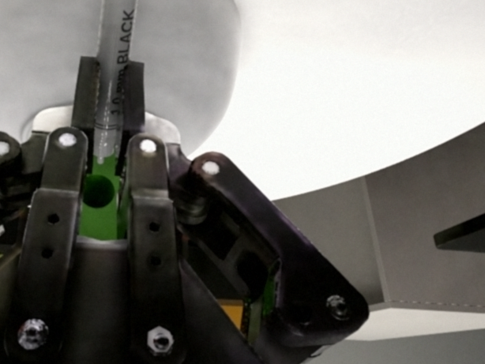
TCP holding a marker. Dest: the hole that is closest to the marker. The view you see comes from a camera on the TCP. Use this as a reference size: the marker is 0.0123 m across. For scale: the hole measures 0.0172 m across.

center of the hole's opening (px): (96, 191)
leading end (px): (100, 163)
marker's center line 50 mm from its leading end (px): (114, 46)
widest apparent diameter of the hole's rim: 36 px
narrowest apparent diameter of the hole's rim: 33 px
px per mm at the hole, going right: 2.1
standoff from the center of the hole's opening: 30.0 mm
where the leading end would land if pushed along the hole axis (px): (96, 190)

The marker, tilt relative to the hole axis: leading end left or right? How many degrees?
0 deg

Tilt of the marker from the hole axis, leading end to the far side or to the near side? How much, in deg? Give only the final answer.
near side, 28 deg

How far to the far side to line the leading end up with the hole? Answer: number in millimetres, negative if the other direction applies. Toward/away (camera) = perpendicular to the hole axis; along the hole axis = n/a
-0.1

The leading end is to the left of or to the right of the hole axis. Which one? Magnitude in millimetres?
0.0 mm
